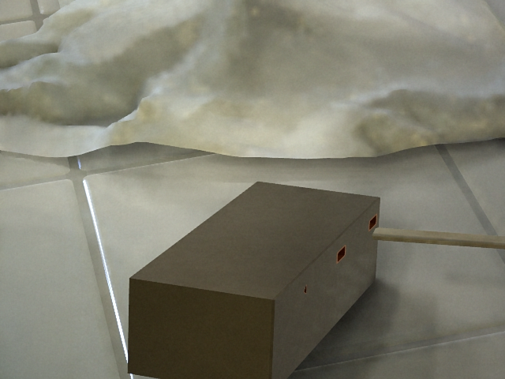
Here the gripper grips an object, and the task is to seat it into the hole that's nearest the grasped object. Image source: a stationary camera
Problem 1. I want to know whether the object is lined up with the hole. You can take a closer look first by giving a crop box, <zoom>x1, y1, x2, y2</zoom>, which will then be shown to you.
<zoom>275, 120, 505, 350</zoom>
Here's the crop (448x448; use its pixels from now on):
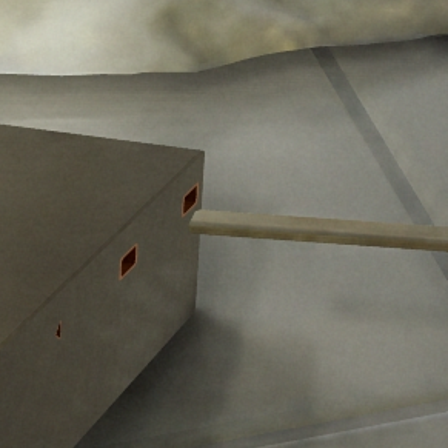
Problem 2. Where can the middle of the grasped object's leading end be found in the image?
[192, 221]
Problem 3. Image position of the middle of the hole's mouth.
[128, 261]
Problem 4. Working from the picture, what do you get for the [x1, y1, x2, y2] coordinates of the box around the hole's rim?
[120, 245, 136, 277]
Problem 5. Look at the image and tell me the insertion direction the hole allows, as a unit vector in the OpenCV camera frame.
[-0.94, -0.12, 0.31]
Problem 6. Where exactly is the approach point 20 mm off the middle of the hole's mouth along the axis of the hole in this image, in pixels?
[276, 282]
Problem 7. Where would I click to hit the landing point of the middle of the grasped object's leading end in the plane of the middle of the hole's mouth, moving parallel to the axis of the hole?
[120, 211]
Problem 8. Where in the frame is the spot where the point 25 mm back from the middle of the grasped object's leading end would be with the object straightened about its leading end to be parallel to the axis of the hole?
[383, 247]
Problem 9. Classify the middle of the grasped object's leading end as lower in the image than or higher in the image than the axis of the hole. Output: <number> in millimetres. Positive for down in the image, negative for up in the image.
-6.3
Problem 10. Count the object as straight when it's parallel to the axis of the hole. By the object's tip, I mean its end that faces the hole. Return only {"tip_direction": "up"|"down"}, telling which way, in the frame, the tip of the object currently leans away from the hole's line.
{"tip_direction": "down"}
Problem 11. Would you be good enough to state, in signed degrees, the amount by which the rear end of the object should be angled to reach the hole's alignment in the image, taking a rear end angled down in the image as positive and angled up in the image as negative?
+4°
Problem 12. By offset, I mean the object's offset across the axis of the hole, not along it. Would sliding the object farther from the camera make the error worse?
No
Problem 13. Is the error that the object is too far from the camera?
No
